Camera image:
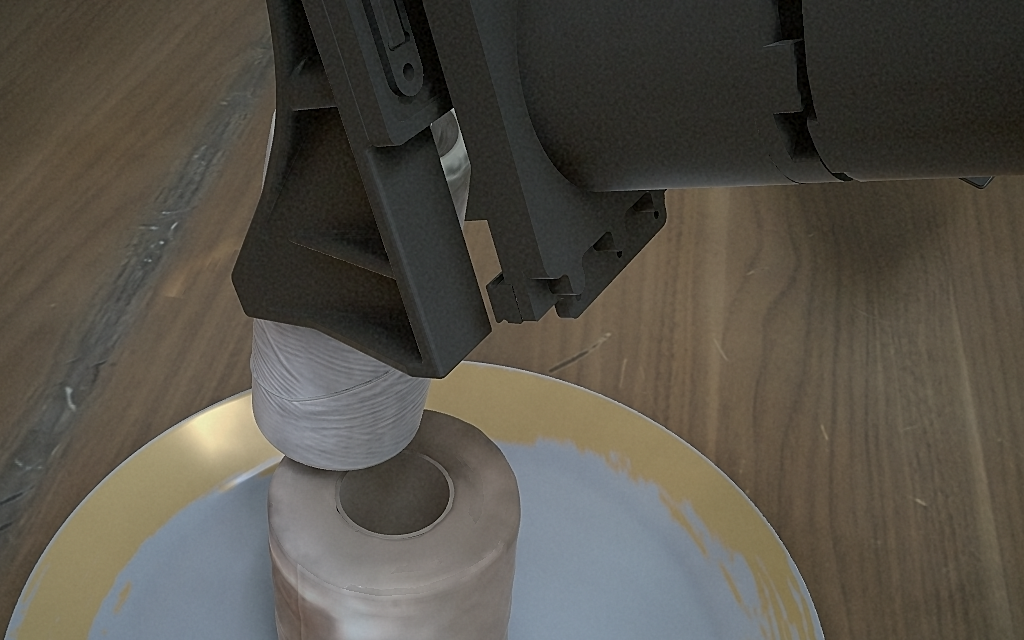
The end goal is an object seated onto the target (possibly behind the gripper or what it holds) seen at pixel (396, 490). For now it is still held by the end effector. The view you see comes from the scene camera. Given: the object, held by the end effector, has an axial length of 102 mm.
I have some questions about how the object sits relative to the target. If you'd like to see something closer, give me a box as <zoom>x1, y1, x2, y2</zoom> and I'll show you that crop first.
<zoom>0, 100, 540, 640</zoom>
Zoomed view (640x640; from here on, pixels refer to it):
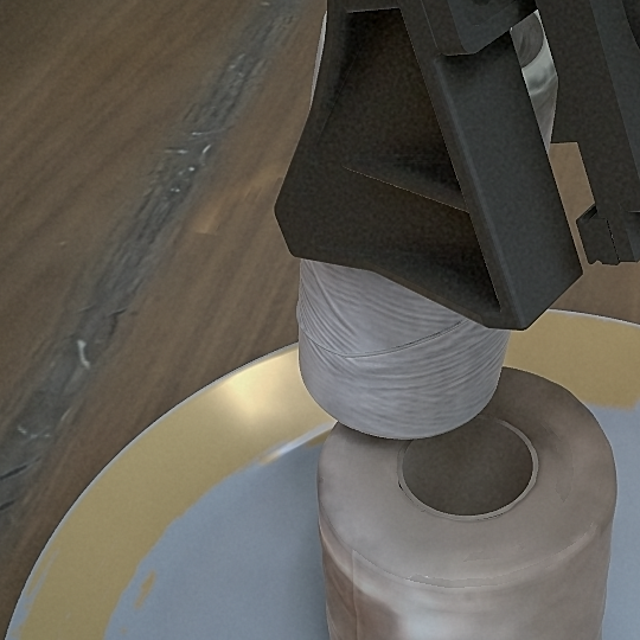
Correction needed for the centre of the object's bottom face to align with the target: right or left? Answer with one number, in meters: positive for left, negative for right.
-0.0166
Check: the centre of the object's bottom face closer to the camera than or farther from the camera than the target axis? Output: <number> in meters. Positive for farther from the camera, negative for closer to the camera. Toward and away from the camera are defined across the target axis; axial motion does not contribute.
0.0249
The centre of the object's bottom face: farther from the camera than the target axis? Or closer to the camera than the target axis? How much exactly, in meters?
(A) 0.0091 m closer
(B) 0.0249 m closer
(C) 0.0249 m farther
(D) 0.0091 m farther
C
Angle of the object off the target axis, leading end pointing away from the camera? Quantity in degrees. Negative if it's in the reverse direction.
1.5
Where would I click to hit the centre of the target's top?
(469, 462)
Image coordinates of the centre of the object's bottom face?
(398, 371)
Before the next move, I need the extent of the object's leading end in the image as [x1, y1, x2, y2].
[302, 305, 493, 443]
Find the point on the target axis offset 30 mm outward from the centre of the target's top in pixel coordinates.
(470, 372)
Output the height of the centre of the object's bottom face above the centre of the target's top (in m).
0.0065 m
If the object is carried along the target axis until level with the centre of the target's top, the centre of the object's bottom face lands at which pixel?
(399, 390)
